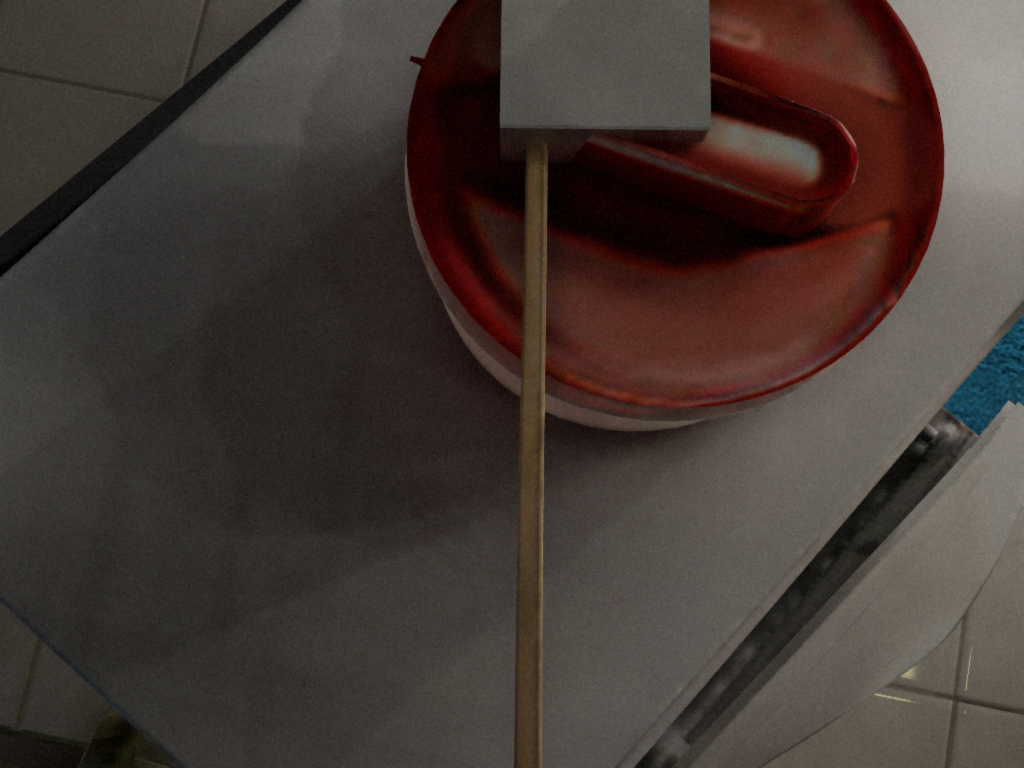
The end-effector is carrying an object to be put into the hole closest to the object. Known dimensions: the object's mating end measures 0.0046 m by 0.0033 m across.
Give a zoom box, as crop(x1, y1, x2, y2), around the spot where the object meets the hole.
crop(440, 120, 620, 300)
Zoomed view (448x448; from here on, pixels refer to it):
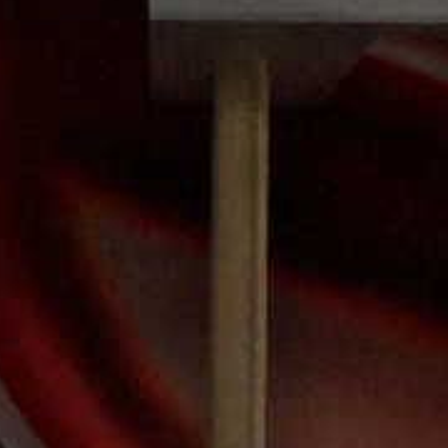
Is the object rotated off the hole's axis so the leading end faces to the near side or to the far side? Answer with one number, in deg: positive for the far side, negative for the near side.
8
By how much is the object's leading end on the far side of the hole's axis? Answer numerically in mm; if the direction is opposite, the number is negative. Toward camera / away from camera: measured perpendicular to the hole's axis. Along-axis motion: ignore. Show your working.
Leading end at x=240, y=69, hole at x=236, y=84
Gap along the axis ≈ 1.2 mm
Pushed straight in, it lands at x=240, y=55
Its miss has a component of 28.7 px to the near side
Scale that way ≈ 4.53 px/mm
Offset = 28.7 / 4.53 = 6.3 mm
=> -6.3
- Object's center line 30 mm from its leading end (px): x=237, y=396
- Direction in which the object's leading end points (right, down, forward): [0.02, -0.96, 0.26]
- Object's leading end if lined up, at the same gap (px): x=236, y=97
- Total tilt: 8°
